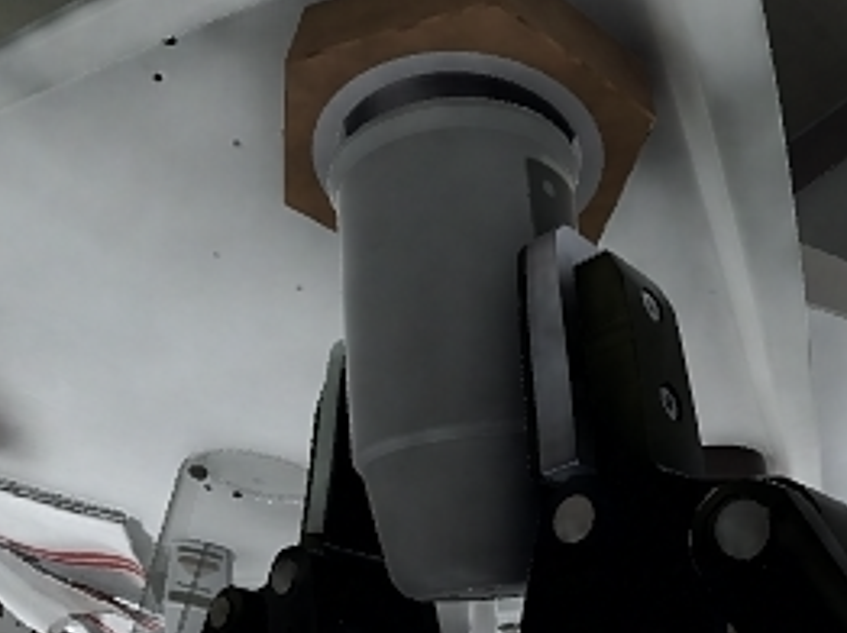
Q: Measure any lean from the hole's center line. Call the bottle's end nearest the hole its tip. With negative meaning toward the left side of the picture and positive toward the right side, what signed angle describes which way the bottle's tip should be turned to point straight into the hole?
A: +7°

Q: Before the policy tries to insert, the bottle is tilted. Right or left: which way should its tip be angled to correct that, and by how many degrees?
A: Right, 7 degrees

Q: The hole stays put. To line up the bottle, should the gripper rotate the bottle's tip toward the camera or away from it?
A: Rotate the tip 6° away from the camera.

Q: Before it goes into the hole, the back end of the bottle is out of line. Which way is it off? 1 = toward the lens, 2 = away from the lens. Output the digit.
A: 2
